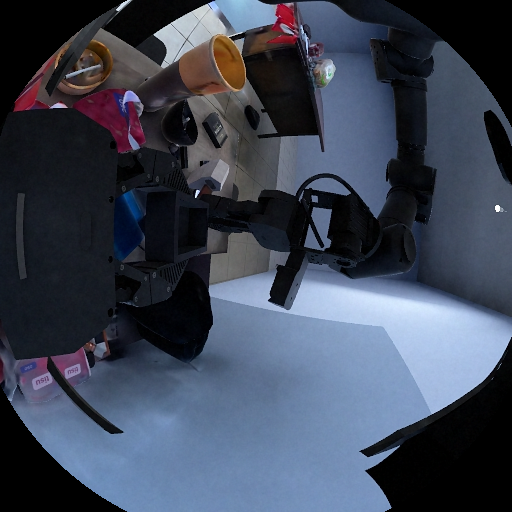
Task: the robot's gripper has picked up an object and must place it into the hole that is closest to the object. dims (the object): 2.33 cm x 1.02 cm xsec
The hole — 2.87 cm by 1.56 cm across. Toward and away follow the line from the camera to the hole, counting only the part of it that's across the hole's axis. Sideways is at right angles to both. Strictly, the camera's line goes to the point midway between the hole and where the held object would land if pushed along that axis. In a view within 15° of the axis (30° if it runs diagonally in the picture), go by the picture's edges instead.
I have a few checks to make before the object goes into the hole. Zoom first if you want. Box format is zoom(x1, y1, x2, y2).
zoom(150, 140, 250, 240)
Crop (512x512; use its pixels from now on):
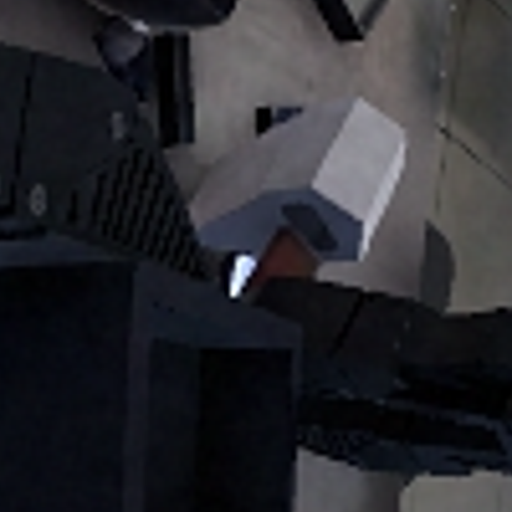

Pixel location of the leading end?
(302, 242)

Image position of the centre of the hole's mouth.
(309, 227)

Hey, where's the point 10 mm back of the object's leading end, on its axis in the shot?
(290, 262)

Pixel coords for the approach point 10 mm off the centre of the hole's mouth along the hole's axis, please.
(300, 247)

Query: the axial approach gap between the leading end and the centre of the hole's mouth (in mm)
7.7 mm

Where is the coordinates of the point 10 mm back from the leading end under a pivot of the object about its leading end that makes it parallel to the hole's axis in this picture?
(292, 262)

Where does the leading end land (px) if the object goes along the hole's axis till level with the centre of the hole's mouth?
(309, 227)

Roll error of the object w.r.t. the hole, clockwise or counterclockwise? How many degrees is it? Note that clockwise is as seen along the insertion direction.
Can't tell exactly from this view: somewhere between 17 degrees clockwise and 18 degrees counterclockwise. A closer look or another angle would help.

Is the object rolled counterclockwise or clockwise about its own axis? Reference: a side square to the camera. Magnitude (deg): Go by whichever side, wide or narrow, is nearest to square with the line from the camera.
Hard to tell from this view: probably between 43 degrees clockwise and 8 degrees clockwise. I'd look again from closer, or from another side.

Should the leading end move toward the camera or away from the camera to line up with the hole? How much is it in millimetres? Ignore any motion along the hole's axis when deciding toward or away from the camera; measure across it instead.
Can't tell exactly from this view: somewhere between 7.0 mm toward and 8.0 mm away. A closer look or another angle would help.
